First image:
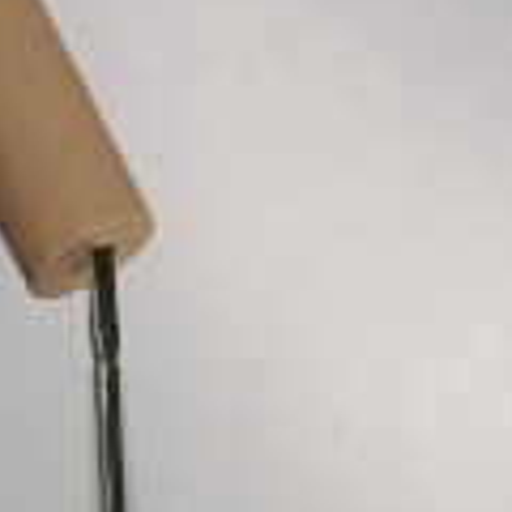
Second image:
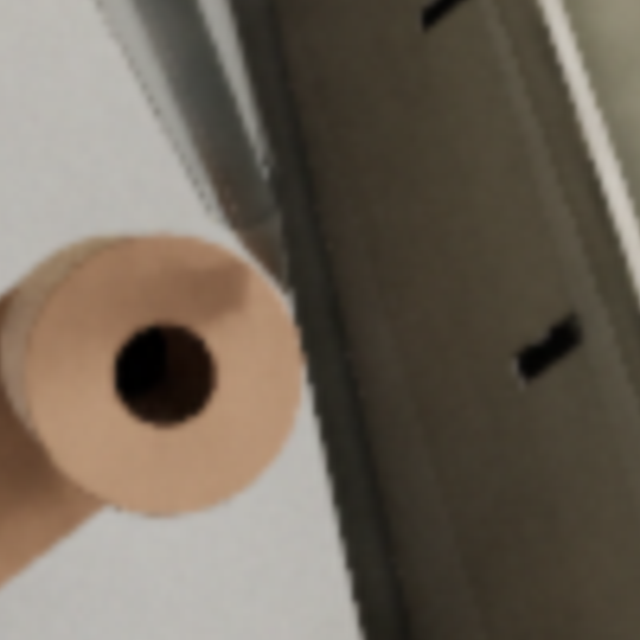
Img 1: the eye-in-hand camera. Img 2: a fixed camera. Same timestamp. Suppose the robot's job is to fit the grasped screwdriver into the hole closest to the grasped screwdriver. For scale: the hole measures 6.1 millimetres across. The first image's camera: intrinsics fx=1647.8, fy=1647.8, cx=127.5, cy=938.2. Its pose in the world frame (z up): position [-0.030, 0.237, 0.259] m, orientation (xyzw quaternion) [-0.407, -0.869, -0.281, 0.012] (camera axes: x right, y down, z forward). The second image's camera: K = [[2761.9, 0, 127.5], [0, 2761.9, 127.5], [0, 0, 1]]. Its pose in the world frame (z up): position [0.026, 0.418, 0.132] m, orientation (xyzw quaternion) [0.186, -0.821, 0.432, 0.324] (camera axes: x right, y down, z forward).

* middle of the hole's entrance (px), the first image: [93, 259]
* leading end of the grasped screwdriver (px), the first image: [100, 248]
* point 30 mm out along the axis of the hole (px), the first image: [211, 488]
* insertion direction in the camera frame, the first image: [-0.47, -0.88, -0.05]
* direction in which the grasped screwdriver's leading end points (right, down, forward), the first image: [-0.05, -1.00, -0.02]
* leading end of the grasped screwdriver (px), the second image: [276, 276]
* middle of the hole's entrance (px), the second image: [165, 375]
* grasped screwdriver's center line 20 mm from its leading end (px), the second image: [227, 153]
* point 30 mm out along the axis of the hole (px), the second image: [227, 406]
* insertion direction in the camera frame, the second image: [-0.09, 0.04, 1.00]
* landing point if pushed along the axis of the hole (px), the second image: [271, 275]
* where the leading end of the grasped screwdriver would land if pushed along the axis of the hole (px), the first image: [92, 232]

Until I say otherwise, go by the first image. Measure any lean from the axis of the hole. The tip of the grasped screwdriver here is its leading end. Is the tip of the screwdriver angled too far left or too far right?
Too far right

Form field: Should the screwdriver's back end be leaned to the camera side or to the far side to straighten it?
The back end should be leaned 6° to the far side.

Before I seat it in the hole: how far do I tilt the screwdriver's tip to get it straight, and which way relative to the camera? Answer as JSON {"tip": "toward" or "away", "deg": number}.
{"tip": "toward", "deg": 6}

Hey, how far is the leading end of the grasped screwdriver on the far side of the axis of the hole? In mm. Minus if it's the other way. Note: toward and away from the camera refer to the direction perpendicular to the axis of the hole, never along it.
-8.6

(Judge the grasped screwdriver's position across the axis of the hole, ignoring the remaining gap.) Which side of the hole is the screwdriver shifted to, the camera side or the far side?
The camera side, 8.6 mm.
